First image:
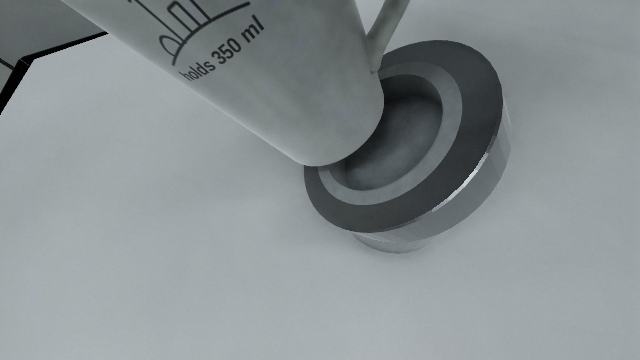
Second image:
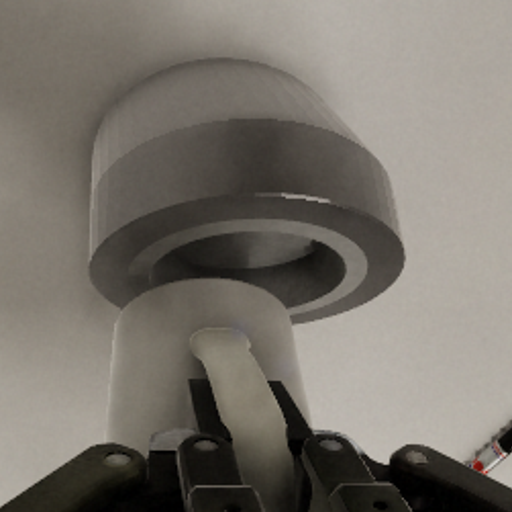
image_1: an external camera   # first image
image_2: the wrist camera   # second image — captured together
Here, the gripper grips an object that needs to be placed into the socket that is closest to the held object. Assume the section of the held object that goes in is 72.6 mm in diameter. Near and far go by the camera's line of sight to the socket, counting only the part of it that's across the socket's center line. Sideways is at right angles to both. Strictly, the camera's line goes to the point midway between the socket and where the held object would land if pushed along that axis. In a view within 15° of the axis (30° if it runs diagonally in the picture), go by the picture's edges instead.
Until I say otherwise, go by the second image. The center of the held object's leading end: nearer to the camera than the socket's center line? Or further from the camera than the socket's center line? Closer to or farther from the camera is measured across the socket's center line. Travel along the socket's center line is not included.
further

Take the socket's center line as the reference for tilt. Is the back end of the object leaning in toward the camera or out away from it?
toward

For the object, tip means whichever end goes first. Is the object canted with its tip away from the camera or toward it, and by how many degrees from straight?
Tip away from the camera, 12.5°

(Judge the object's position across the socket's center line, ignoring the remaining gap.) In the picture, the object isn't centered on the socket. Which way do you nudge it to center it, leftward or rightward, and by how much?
Rightward, 18 mm

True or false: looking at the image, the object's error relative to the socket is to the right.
False

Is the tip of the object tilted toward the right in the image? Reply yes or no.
no

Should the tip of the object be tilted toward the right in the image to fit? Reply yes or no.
yes

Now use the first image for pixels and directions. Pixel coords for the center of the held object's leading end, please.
[329, 117]

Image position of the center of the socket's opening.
[373, 130]

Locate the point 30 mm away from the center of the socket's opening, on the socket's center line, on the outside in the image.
[341, 100]

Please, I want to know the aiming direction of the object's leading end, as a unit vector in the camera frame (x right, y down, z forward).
[0.50, 0.40, 0.77]

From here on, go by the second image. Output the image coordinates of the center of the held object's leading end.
[202, 329]

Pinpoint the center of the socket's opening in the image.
[248, 278]

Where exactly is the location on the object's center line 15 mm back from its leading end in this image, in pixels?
[204, 362]

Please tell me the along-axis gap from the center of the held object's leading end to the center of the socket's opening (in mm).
12

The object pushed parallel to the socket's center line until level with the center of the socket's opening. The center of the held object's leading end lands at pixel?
[201, 301]

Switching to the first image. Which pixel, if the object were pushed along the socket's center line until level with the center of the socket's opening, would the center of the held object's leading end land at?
[341, 127]

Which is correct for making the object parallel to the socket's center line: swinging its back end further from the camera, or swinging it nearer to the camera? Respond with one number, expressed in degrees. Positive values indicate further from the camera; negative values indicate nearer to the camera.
7.2

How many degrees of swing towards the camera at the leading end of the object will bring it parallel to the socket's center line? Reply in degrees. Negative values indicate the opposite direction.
7.2
